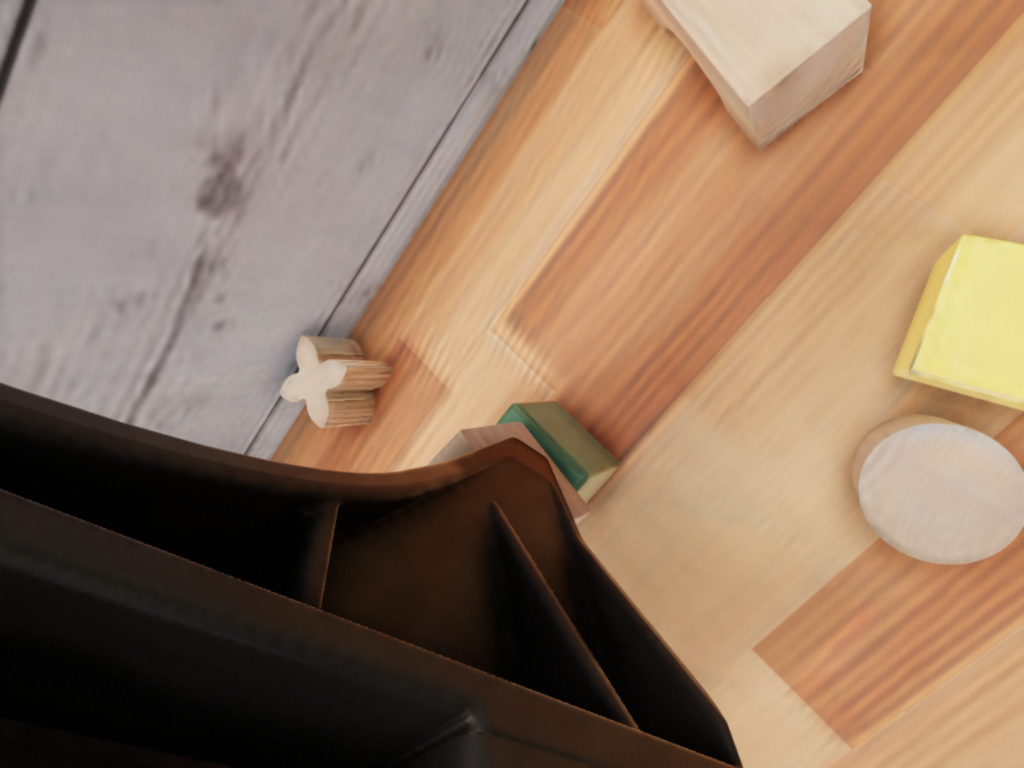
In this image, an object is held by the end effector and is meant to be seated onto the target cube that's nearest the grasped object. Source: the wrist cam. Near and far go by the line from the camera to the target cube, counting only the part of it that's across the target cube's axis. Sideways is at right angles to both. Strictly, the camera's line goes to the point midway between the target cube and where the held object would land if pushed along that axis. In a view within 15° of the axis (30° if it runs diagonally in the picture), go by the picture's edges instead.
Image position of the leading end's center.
[517, 499]
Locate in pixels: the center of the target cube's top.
[518, 475]
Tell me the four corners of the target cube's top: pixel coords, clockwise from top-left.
[512, 400], [589, 477], [524, 551], [454, 473]
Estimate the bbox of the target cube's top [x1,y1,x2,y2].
[454, 400, 589, 551]
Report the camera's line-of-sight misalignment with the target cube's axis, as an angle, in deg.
28 degrees
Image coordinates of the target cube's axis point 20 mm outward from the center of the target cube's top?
[481, 487]
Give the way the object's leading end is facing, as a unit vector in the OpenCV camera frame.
[0.48, -0.01, 0.88]
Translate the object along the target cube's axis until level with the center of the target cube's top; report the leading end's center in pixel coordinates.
[527, 495]
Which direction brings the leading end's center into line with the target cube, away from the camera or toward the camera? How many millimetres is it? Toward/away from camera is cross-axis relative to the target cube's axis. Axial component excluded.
0 mm
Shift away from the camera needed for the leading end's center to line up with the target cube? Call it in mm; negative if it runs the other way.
0
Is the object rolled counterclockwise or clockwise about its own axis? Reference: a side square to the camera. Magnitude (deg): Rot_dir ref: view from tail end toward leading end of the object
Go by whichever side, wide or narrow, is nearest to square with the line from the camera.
Counterclockwise, 19 degrees
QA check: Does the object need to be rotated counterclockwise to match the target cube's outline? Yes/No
Yes
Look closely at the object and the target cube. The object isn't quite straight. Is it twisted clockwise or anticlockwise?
clockwise
